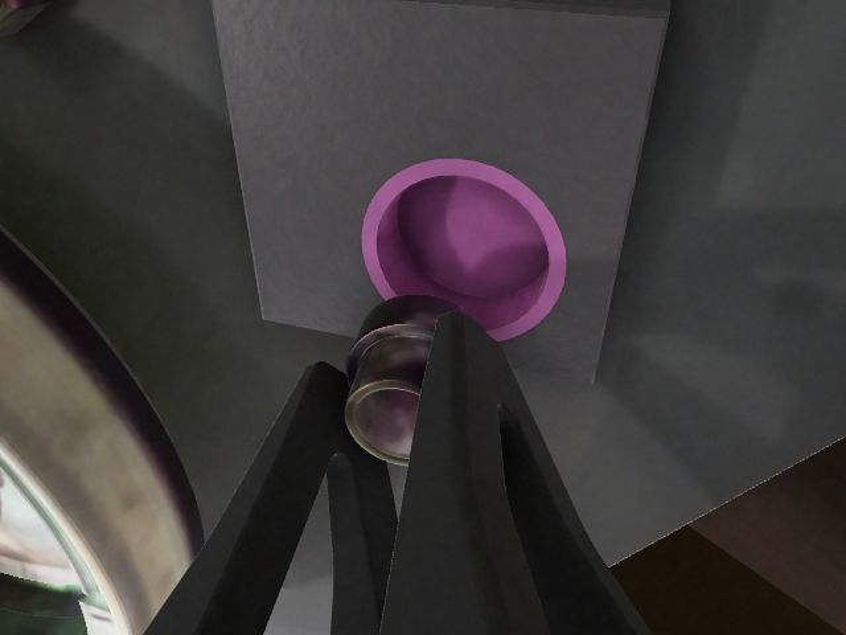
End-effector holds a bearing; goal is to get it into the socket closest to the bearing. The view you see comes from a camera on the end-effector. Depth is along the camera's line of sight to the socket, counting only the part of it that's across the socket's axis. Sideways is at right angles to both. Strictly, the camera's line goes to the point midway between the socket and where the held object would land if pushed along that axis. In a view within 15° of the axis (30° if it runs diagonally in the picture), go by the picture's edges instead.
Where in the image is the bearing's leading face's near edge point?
[451, 299]
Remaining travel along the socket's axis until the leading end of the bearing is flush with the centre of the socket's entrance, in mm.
5.4 mm
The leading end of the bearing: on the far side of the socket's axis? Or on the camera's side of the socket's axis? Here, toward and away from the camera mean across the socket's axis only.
far side
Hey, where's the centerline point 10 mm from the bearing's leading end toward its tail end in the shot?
[413, 387]
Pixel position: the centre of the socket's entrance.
[459, 258]
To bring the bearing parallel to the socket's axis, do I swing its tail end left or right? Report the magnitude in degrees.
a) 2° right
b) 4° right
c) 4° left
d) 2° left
c
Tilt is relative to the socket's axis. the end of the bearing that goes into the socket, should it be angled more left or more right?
right
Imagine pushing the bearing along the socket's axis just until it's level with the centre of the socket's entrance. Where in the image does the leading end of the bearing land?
[434, 333]
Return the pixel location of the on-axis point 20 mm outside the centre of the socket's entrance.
[425, 326]
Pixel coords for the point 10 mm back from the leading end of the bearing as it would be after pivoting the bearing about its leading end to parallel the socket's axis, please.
[408, 386]
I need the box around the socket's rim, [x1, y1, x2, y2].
[376, 175, 548, 331]
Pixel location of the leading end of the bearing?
[425, 350]
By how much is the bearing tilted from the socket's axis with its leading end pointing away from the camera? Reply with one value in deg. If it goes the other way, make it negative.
2
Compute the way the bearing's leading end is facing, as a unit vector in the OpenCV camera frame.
[0.21, -0.57, 0.80]
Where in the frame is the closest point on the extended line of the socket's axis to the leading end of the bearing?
[451, 275]
